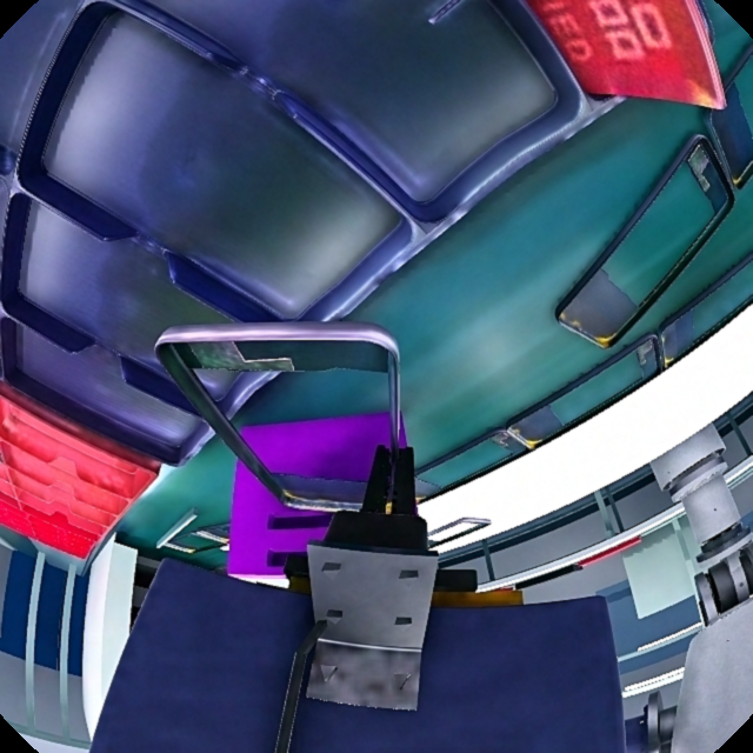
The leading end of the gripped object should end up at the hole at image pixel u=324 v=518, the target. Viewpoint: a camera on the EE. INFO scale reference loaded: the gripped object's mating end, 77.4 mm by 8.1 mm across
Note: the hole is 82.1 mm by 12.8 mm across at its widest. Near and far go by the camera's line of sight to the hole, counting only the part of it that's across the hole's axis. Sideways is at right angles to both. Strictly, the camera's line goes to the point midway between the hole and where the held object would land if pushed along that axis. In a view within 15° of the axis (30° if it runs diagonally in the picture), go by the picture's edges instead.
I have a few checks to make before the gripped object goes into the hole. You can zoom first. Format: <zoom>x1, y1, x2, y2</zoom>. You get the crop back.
<zoom>140, 180, 500, 540</zoom>
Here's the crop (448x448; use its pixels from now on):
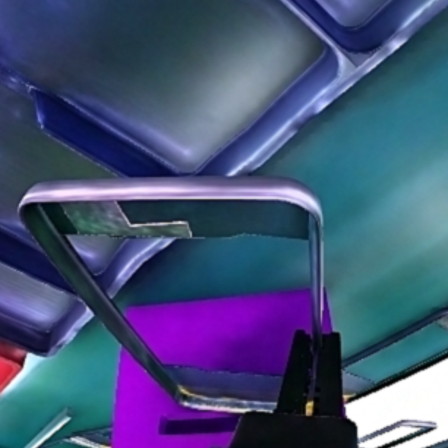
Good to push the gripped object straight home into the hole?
No. Tilt the gripped object's back end 3.3 degrees farther from the camera, pivoting on its leading end. Turn it 9.7 degrees counterclockwise, as seen from its back end. Move the gripped object 0.013 m left. Then push it straight in.
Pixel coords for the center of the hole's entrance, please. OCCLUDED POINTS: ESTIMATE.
[229, 421]
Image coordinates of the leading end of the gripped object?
[249, 407]
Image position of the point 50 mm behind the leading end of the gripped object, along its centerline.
[232, 376]
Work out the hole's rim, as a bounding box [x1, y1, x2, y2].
[158, 404, 303, 435]
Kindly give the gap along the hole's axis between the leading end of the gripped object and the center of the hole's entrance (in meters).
0.005 m
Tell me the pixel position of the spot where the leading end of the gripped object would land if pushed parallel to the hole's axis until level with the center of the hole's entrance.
[250, 410]
